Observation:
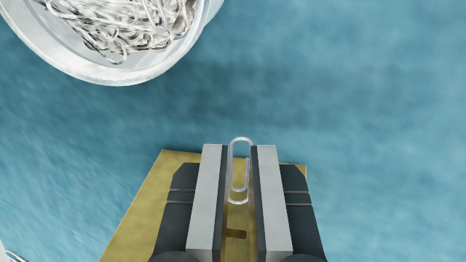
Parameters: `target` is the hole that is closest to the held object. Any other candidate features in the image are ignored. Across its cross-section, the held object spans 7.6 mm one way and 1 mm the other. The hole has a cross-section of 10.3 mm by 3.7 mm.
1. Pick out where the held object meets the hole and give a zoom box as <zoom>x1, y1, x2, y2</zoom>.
<zoom>150, 102, 310, 262</zoom>
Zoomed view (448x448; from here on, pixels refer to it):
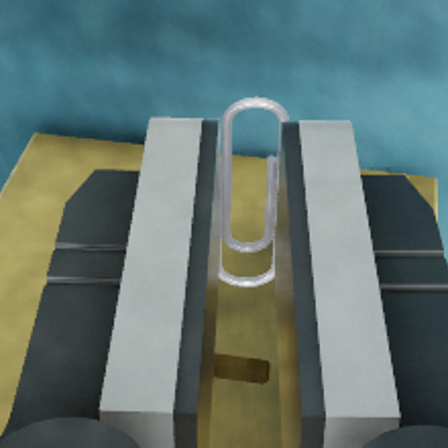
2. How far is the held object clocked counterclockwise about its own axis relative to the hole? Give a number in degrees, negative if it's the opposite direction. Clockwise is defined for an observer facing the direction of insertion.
9
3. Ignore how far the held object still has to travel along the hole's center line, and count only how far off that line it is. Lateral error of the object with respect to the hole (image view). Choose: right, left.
Right
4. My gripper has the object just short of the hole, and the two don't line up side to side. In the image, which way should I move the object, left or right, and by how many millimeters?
Left, 1.9 mm
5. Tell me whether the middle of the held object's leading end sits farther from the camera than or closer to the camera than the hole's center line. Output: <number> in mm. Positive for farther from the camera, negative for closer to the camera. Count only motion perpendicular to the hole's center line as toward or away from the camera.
1.6
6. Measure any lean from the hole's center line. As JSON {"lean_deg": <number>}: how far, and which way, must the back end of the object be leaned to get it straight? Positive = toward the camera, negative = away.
{"lean_deg": -10}
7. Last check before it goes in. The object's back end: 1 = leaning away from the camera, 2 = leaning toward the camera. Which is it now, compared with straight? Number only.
2
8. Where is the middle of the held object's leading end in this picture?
(246, 285)
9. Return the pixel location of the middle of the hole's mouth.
(227, 366)
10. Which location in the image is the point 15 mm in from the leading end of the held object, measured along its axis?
(248, 196)
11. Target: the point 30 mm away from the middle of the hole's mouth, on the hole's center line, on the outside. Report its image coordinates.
(231, 163)
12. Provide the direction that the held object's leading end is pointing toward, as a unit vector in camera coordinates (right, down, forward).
[-0.01, 0.74, 0.67]
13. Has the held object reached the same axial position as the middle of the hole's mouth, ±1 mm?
No
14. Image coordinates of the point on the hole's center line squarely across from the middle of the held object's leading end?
(228, 294)
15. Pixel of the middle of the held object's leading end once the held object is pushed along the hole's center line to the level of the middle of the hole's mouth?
(243, 357)
